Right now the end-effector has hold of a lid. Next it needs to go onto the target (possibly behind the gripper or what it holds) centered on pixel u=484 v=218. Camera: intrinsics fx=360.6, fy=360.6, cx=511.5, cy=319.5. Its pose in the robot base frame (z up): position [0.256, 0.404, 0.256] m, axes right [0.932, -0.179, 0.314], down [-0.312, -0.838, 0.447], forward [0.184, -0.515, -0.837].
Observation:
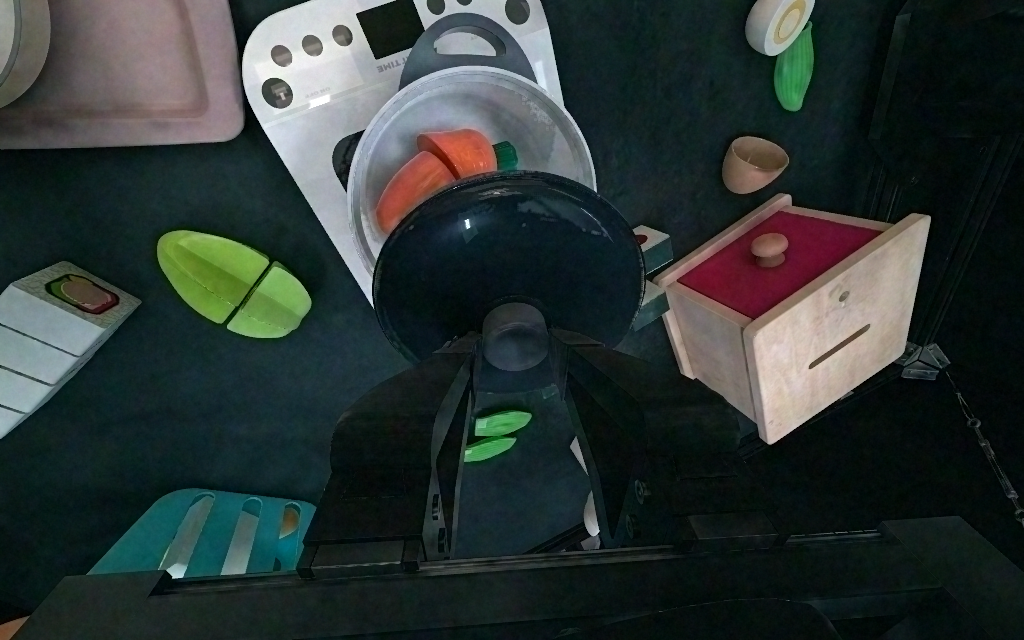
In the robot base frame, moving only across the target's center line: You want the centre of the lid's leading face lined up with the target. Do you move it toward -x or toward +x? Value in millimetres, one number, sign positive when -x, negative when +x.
-1.9

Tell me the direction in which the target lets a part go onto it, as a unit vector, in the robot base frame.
[0.00, 0.00, -1.00]

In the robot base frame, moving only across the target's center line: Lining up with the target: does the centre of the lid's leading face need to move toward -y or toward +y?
+y

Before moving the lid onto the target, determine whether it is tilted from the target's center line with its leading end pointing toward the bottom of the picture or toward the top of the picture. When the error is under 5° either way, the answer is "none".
Up

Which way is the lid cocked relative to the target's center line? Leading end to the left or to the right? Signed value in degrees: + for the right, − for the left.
13.3

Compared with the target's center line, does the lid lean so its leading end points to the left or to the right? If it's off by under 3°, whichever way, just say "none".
Right

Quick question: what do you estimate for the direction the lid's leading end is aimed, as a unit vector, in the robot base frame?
[0.27, 0.18, -0.95]

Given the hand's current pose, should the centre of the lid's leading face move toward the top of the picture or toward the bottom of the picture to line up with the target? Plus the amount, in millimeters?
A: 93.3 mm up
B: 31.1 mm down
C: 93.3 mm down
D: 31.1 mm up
D

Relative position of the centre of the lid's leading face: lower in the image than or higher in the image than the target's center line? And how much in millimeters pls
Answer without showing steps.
Lower, 31.1 mm
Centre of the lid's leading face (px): (511, 301)
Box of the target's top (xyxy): [346, 66, 597, 329]
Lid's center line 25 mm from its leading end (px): (516, 341)
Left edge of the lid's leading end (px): (376, 300)
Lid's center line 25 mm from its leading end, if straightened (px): (531, 327)
